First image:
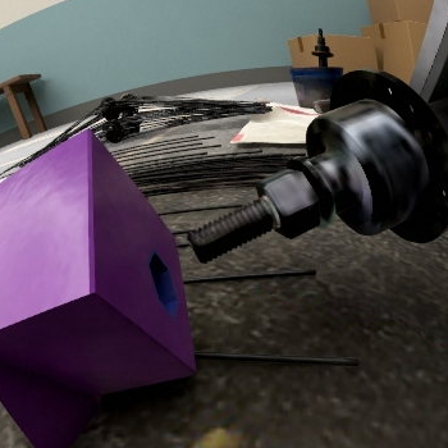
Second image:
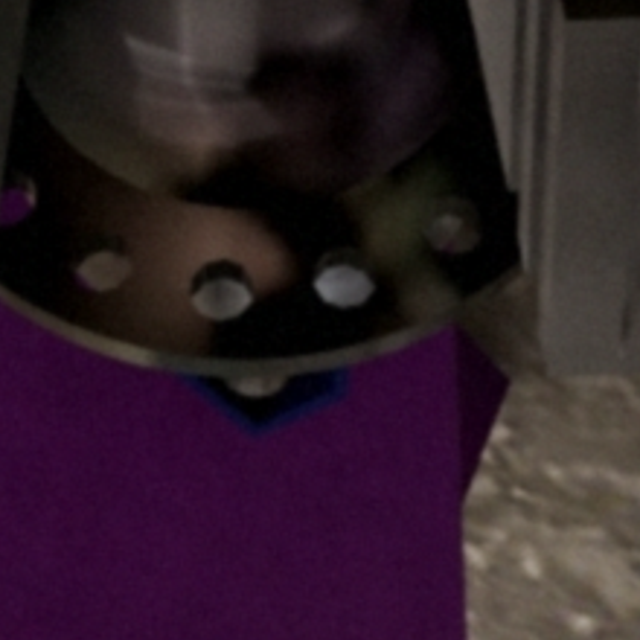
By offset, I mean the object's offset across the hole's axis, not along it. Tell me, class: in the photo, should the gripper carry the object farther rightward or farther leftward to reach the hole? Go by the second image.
It should carry it farther rightward.
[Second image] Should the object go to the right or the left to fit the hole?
It should go to the right.
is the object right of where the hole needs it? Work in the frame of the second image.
no
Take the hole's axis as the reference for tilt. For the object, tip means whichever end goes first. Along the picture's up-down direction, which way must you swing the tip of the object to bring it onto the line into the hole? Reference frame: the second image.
Upward
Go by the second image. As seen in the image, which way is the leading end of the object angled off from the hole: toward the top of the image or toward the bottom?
bottom
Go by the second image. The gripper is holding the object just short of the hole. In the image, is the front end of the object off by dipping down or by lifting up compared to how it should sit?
down
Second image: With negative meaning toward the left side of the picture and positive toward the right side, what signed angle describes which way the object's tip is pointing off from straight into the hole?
+15°
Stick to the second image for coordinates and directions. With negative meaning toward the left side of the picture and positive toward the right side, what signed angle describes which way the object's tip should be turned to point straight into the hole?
-15°
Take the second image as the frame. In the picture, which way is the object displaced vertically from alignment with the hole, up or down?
Down
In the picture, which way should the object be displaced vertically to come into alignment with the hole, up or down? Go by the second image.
Up
